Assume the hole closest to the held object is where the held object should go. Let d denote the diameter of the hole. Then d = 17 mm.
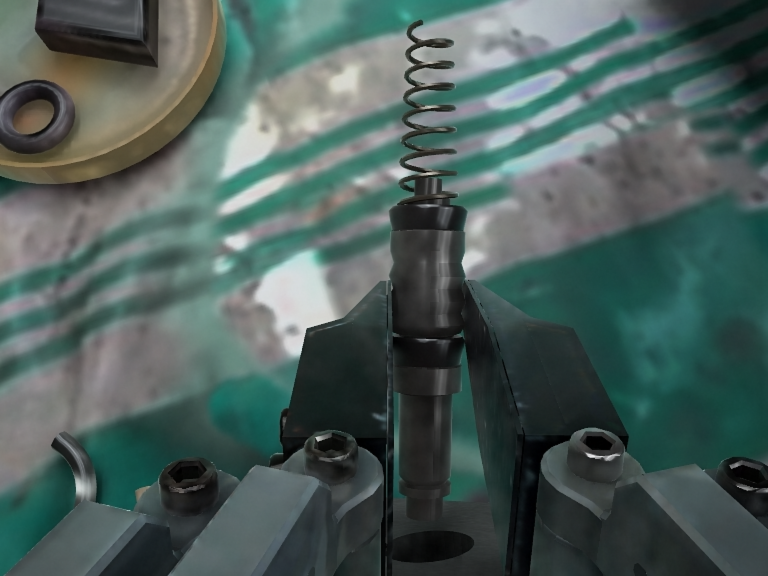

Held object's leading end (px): (424, 514)
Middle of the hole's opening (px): (428, 545)
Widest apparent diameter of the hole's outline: 92 px
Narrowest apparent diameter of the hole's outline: 31 px
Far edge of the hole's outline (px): (426, 531)
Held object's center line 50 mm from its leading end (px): (427, 240)
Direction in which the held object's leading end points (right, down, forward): [-0.01, 1.00, 0.03]
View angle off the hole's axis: 72 degrees
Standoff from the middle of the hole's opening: 6.2 mm
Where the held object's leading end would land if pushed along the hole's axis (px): (427, 548)

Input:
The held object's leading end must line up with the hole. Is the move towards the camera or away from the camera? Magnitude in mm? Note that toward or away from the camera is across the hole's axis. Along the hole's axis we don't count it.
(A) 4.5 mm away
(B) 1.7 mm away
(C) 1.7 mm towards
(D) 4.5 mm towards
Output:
B

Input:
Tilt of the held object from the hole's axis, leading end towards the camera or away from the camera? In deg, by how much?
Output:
Away, 2 degrees

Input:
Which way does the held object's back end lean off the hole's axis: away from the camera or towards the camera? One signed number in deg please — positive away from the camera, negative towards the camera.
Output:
-2
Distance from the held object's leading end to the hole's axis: 1.7 mm
